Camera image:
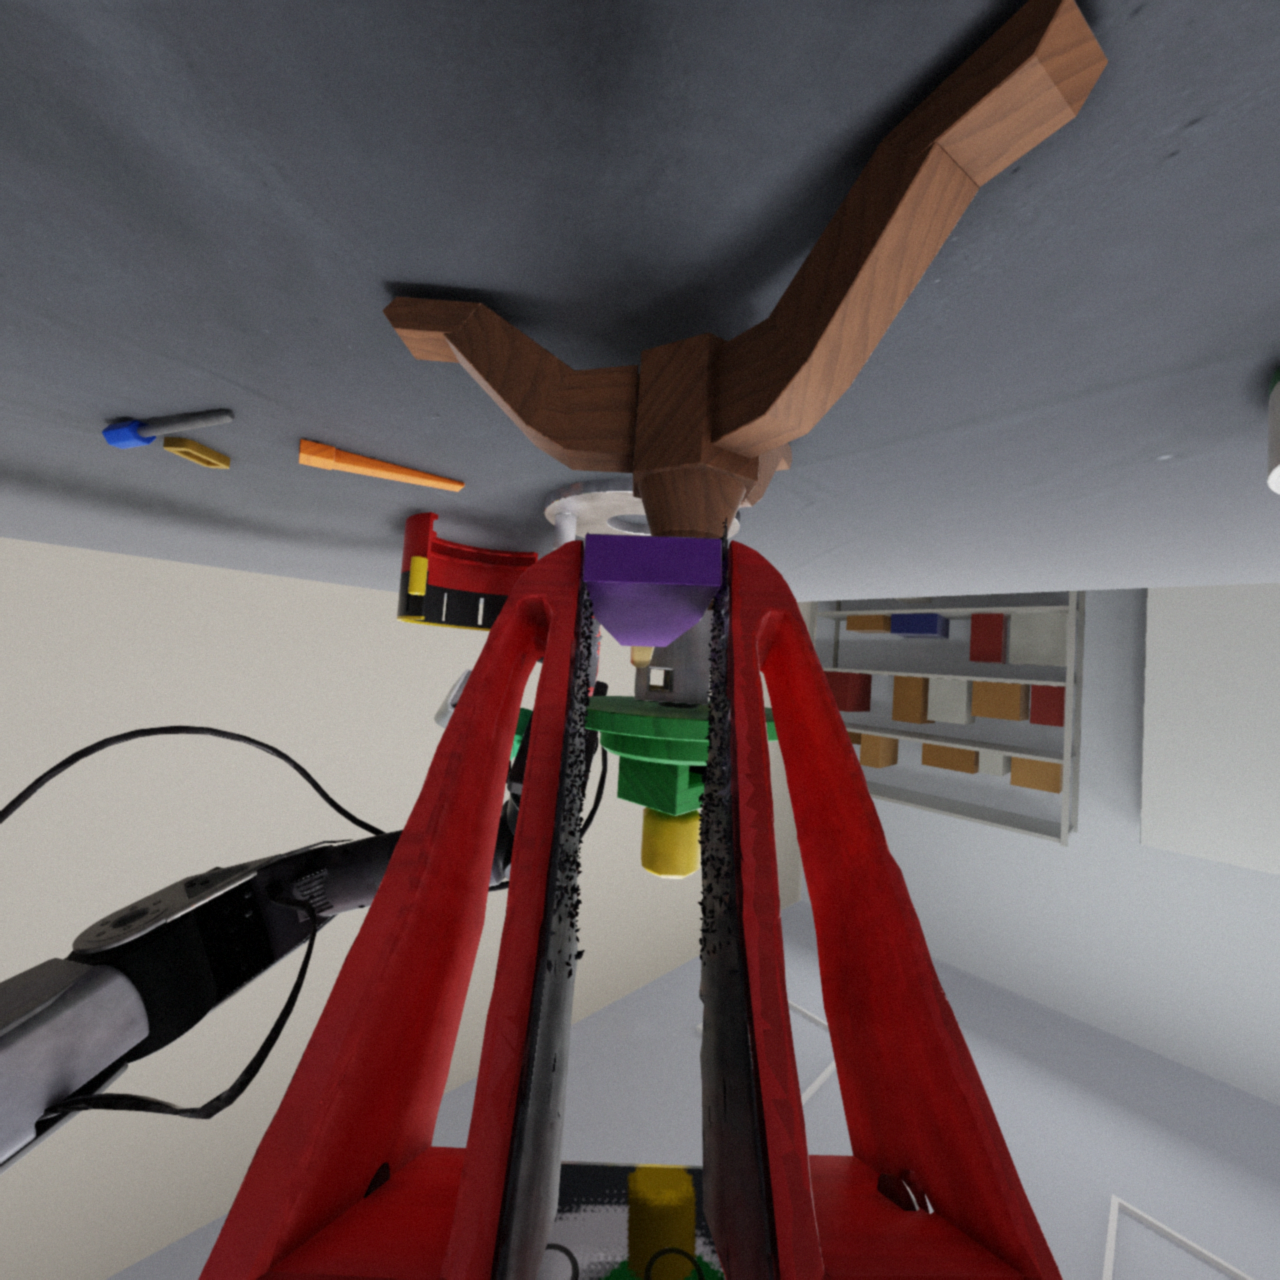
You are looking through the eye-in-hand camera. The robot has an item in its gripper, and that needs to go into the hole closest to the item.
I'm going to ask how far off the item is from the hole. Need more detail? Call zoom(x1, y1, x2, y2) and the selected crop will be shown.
zoom(580, 580, 700, 700)
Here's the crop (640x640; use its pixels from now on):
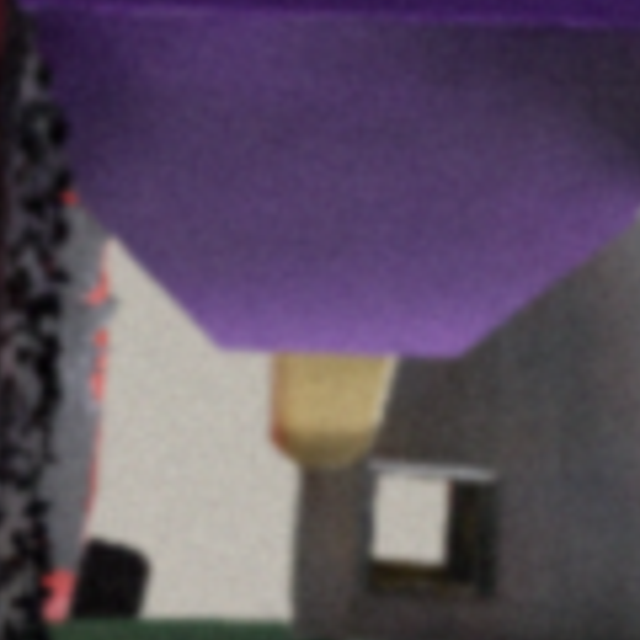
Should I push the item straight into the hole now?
No. Tilt the item's back end 9° down in the image, pivoting on its leading end. Roll it 2° clockwise, as seen from its back end. Shift the item 0.0055 m right and 0.0057 m down in the image. Then push it straight in.
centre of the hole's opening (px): (428, 533)
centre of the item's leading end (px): (321, 419)
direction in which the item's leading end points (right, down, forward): [-0.02, 0.19, 0.98]
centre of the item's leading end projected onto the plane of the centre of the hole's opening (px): (319, 419)
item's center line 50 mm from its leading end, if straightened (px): (351, 410)
